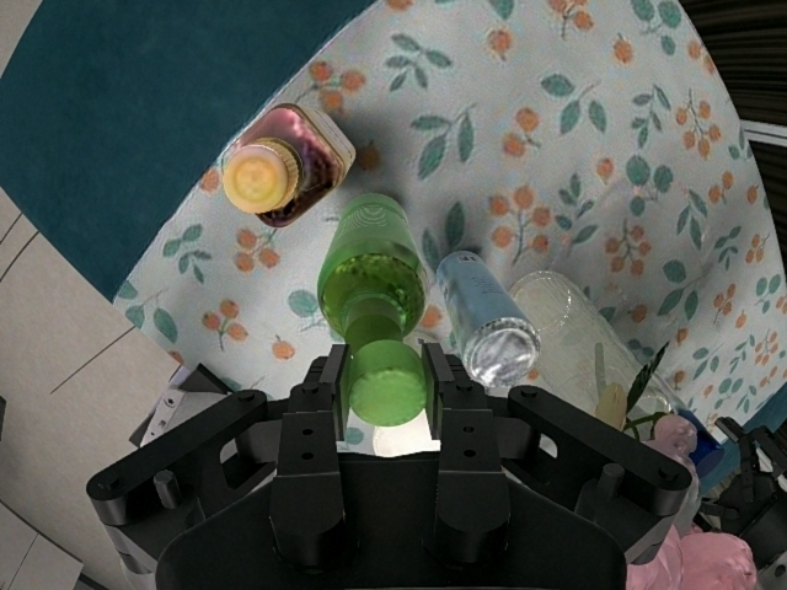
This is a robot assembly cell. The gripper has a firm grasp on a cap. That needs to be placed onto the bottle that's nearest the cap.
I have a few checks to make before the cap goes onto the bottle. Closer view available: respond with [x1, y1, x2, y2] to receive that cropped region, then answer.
[320, 270, 460, 410]
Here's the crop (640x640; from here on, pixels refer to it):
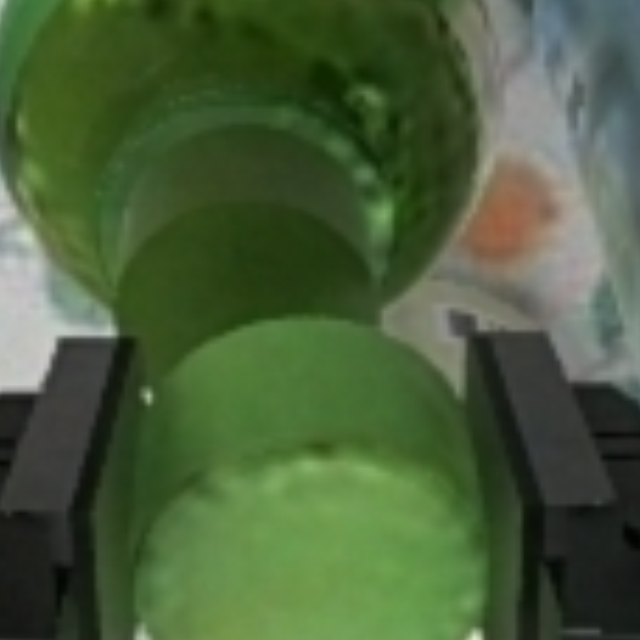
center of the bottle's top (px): [246, 319]
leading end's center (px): [303, 459]
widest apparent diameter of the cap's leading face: 338 px
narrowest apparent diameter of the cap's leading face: 272 px
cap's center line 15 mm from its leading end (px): [311, 568]
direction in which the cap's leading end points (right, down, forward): [-0.06, -0.42, 0.91]
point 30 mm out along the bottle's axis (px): [247, 502]
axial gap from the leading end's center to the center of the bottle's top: 23.6 mm
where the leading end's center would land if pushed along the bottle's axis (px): [296, 320]
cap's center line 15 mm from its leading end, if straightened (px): [309, 567]
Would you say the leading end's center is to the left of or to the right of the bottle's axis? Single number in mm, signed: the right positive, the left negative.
4.8
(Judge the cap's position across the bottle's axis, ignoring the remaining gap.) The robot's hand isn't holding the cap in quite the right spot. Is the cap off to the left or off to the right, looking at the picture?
It's off to the right.
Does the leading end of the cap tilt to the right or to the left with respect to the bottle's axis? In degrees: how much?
left, 1°
